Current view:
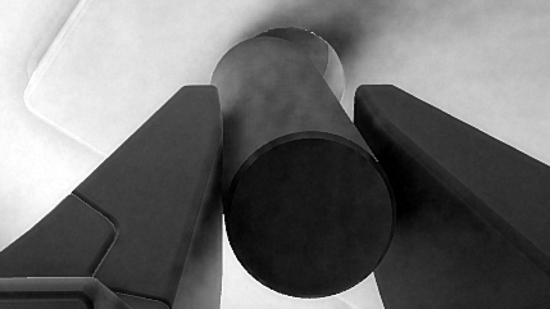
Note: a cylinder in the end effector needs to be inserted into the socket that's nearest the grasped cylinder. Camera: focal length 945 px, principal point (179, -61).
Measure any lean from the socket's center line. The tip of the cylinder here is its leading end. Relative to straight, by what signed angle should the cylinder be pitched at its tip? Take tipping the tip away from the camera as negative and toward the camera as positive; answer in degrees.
+6°
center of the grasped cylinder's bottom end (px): (265, 90)
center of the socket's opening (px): (286, 83)
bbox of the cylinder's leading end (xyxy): [209, 36, 320, 144]
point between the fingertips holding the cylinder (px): (271, 129)
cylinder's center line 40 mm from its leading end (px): (298, 184)
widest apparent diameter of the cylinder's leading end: 111 px
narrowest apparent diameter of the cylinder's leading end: 108 px
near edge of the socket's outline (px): (270, 30)
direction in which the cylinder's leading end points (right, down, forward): [0.00, -0.08, 1.00]
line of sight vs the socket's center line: 20 deg
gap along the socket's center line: 2 mm
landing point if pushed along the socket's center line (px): (264, 86)
